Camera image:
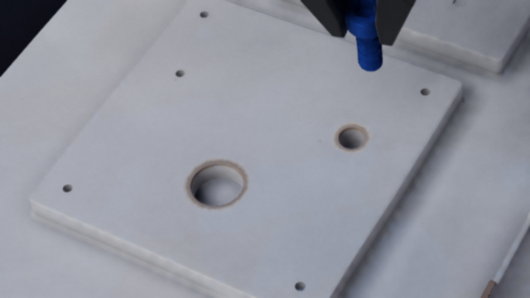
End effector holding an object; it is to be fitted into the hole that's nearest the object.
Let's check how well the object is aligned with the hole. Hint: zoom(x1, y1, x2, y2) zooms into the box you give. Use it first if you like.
zoom(280, 0, 510, 230)
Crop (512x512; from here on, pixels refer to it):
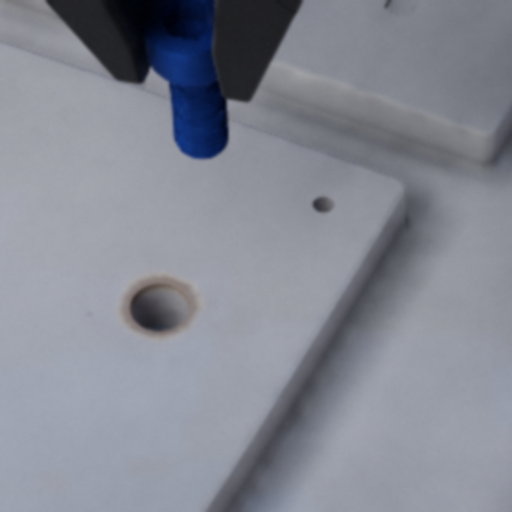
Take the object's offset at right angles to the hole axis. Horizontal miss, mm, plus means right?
7 mm
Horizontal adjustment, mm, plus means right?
-7 mm
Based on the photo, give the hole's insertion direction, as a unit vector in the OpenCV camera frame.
[0.08, 0.63, 0.77]
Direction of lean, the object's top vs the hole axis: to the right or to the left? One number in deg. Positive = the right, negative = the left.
-3
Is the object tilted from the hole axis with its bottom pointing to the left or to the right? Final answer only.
right
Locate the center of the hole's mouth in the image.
(159, 306)
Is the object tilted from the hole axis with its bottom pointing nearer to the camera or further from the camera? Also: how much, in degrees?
6° further
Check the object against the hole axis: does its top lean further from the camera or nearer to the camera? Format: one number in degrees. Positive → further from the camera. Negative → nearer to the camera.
-6
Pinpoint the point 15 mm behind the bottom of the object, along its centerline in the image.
(194, 74)
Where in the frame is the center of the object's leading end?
(201, 137)
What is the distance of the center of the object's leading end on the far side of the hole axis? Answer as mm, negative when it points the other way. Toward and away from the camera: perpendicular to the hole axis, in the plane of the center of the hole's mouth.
1
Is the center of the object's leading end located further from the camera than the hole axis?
yes
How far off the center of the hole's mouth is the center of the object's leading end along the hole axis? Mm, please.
37 mm
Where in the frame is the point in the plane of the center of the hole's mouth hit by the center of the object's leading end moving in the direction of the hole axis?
(207, 299)
